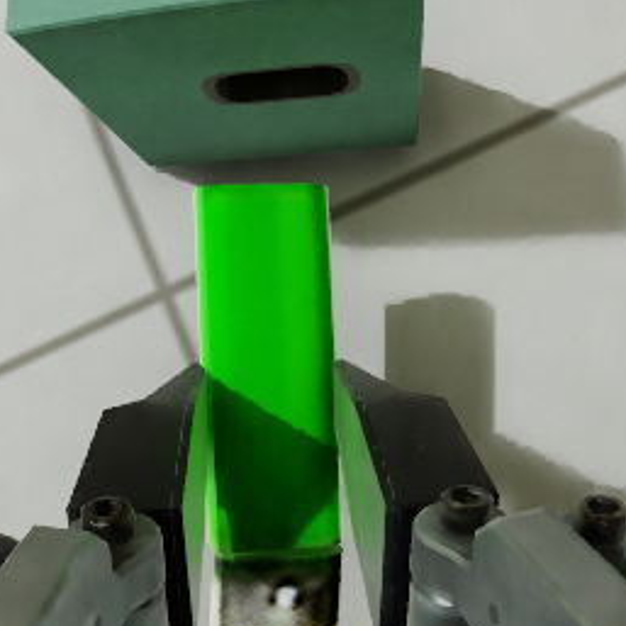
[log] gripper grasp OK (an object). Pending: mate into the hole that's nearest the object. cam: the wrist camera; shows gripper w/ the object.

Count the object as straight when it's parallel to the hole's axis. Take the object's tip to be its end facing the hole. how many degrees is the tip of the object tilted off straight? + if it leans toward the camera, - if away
+6°
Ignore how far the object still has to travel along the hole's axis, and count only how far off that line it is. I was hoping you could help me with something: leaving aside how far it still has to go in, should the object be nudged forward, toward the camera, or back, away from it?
back
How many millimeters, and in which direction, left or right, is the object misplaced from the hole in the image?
5 mm, left
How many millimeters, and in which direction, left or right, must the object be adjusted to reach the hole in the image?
5 mm, right
